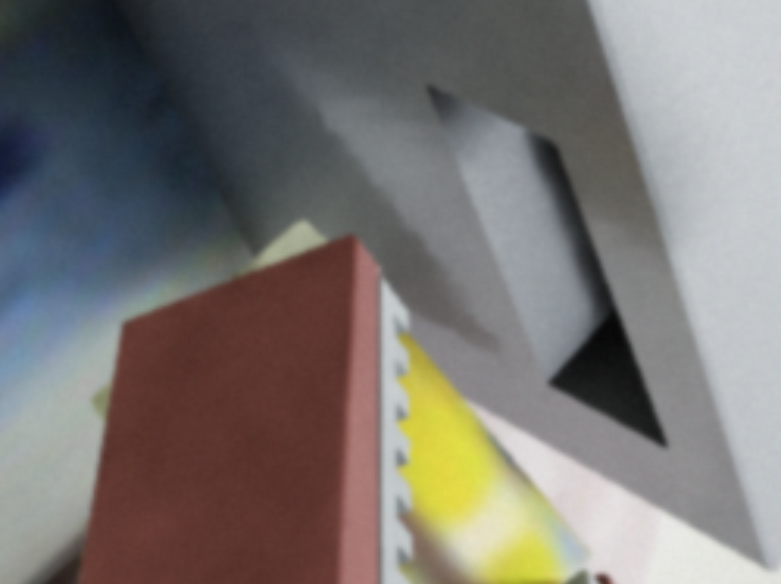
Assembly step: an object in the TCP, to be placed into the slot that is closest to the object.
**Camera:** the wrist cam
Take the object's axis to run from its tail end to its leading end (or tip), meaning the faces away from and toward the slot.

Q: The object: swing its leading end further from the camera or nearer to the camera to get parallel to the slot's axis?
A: further

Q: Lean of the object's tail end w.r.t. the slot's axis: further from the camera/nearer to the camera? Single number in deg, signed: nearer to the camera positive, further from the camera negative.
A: -15.8

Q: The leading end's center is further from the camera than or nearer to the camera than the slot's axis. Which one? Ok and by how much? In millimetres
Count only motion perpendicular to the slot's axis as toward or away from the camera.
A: 0.3 mm further

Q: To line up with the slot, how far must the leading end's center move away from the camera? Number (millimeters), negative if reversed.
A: -0.3

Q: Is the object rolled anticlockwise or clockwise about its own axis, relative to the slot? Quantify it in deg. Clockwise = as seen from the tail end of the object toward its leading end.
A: 23.5° anticlockwise

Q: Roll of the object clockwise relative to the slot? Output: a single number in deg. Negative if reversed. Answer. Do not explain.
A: -23.5
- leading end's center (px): (452, 390)
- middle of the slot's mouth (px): (553, 276)
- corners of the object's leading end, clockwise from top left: (303, 217), (343, 254), (597, 558), (548, 508)
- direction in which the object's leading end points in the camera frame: [0.75, -0.66, 0.06]
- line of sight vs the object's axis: 87.6°
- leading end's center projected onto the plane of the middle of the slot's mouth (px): (555, 280)
